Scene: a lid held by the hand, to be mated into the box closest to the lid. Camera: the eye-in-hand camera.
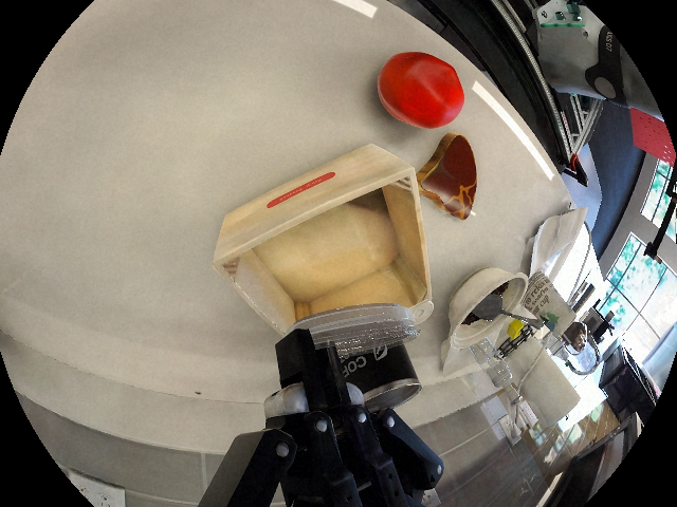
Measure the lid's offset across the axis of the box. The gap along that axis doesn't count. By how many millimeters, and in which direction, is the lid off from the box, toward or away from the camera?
7 mm toward the camera
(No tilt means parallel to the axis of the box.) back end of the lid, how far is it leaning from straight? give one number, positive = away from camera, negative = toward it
+23°
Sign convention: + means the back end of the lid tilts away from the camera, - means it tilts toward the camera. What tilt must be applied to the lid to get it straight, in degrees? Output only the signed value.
-23
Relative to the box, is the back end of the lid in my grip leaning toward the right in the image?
No
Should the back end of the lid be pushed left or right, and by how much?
Right, 11°
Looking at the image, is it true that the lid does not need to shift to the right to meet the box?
No
